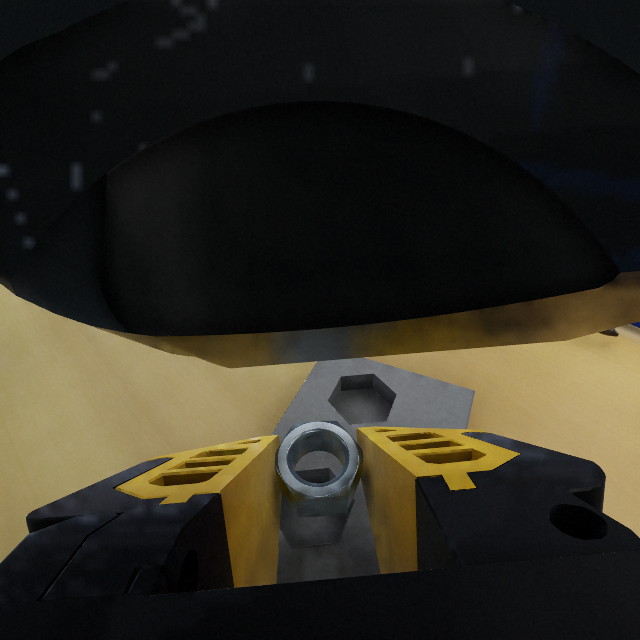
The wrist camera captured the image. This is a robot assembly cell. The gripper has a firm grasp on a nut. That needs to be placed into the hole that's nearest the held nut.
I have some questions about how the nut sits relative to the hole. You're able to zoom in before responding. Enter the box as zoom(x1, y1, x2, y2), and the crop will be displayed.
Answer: zoom(250, 400, 440, 590)
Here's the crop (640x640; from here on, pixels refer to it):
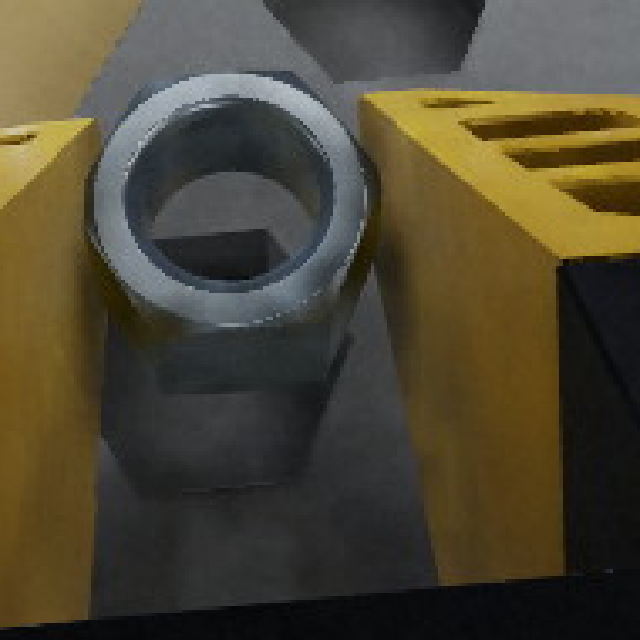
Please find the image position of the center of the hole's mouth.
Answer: (208, 353)
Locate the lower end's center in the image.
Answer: (232, 258)
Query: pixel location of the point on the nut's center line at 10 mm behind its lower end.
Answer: (229, 198)
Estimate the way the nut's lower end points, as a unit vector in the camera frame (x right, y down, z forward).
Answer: [0.02, 0.74, 0.67]
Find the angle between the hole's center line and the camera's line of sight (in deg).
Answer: 24°
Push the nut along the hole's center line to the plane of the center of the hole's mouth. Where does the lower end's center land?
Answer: (240, 352)
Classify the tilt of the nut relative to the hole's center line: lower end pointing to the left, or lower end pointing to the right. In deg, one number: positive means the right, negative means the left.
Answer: -1
